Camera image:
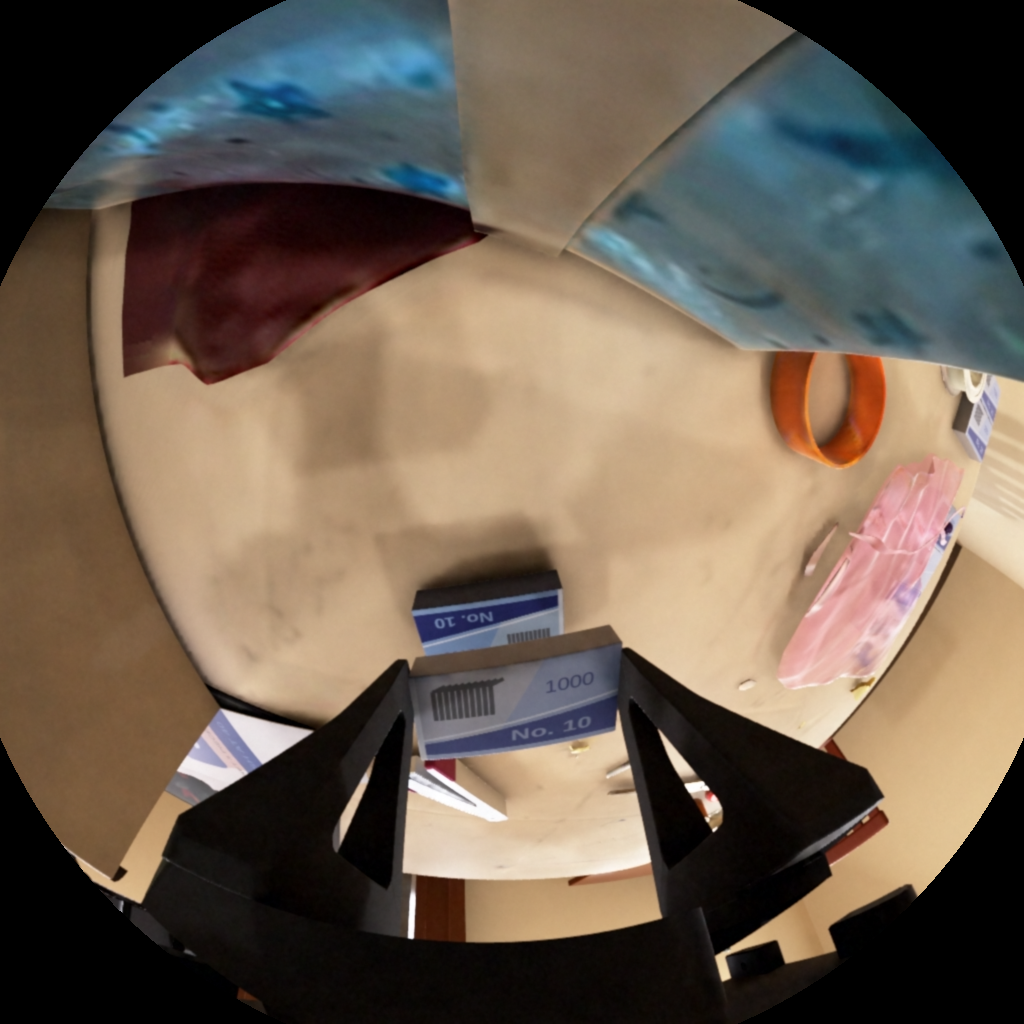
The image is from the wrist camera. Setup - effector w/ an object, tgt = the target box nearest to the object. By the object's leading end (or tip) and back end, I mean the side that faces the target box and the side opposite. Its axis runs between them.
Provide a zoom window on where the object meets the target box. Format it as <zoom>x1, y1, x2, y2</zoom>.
<zoom>320, 510, 700, 890</zoom>
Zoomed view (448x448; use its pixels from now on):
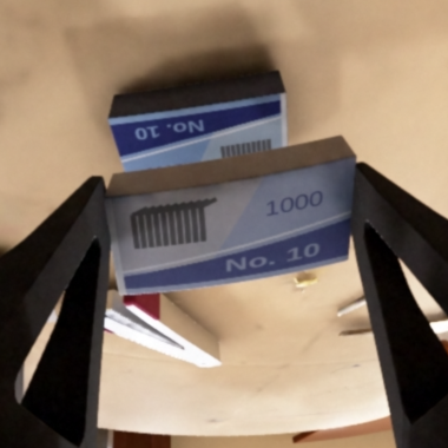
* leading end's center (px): [227, 209]
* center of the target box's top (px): [203, 150]
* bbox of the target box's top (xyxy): [102, 91, 293, 196]
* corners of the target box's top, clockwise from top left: [102, 117], [286, 91], [293, 175], [132, 196]
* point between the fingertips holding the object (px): [229, 191]
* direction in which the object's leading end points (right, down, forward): [-0.05, -0.12, 0.99]
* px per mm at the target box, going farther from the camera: 2.4
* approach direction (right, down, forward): [-0.07, -0.39, 0.92]
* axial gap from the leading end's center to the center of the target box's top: 24.7 mm
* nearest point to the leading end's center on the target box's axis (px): [205, 210]
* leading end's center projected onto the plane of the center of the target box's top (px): [222, 149]

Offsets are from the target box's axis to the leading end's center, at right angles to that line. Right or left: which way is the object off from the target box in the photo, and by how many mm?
Right, 5.9 mm

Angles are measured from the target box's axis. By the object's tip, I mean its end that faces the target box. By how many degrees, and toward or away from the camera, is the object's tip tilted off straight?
16 degrees, away from the camera.

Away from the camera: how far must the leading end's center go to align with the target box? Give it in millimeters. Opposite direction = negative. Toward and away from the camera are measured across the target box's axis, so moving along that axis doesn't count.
-0.2
